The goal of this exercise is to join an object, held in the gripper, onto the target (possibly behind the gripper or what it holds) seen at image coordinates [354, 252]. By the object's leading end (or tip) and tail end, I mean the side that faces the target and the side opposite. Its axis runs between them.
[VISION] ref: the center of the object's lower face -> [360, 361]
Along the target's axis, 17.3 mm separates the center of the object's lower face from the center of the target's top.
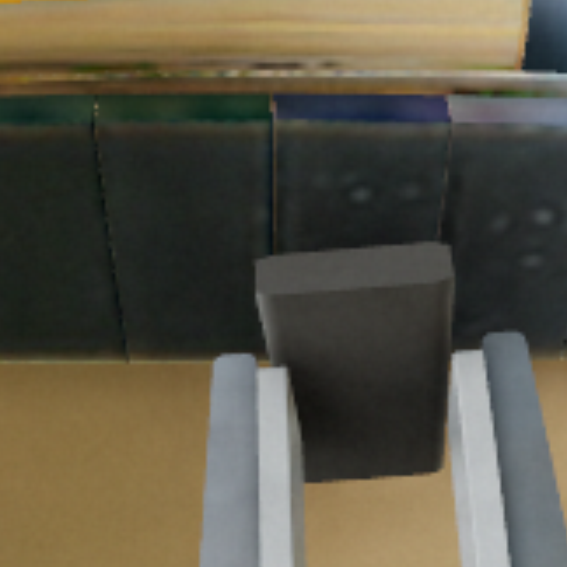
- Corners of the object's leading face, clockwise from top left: [254, 255], [448, 239], [439, 440], [294, 451]
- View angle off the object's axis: 59°
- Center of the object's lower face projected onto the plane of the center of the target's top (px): [351, 252]
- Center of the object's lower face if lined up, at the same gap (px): [364, 361]
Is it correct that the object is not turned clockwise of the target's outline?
Yes
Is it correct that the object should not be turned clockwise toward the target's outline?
No
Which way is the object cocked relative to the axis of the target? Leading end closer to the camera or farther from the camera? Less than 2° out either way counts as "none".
Closer
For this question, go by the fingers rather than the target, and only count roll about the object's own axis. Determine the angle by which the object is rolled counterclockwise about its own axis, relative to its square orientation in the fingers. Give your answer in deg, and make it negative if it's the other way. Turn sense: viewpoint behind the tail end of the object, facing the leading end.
0
